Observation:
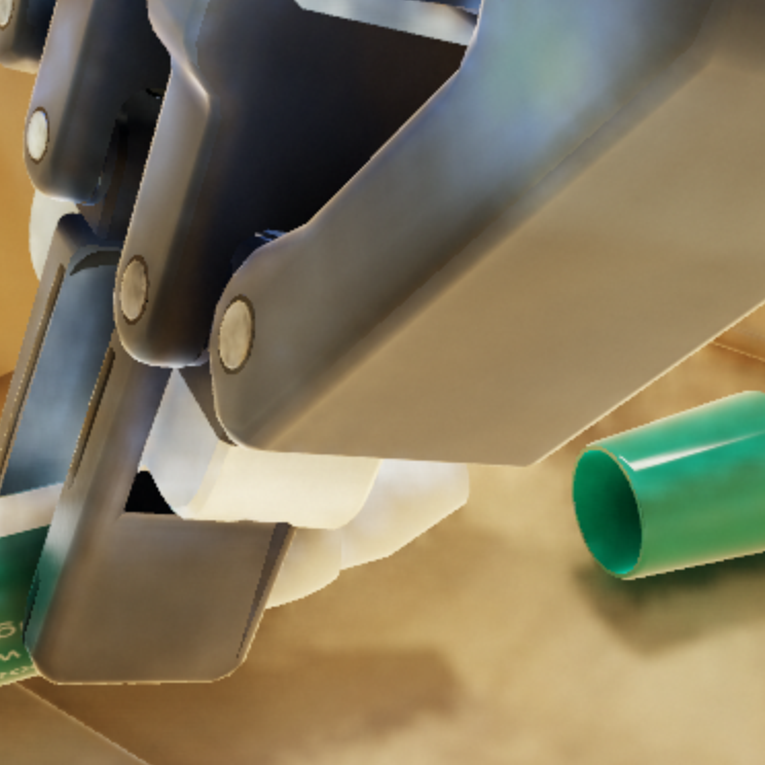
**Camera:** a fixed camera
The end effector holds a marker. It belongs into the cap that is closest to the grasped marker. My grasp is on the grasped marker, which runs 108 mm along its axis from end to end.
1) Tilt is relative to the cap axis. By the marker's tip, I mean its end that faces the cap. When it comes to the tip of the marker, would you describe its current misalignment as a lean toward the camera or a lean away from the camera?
Toward
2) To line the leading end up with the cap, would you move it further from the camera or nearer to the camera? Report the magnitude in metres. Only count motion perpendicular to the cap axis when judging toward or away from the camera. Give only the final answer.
0.0017 m further
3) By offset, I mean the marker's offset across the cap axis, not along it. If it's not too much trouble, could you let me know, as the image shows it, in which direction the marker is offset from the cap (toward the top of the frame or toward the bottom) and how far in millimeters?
Toward the top of the frame, 9.0 mm
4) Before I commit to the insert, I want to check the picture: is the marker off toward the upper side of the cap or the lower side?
It's off toward the upper side in the picture.
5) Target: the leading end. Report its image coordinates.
(453, 469)
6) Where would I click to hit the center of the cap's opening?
(606, 511)
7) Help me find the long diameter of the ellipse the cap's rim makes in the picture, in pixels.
128
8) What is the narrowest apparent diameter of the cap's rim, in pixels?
61
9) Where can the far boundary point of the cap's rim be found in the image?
(577, 518)
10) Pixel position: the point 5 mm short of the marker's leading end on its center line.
(411, 480)
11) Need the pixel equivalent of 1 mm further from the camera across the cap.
4.2
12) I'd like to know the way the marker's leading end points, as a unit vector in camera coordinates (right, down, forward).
[0.89, -0.22, 0.40]
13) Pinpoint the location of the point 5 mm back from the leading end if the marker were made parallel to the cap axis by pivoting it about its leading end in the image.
(412, 479)
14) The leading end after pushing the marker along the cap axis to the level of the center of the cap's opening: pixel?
(593, 434)
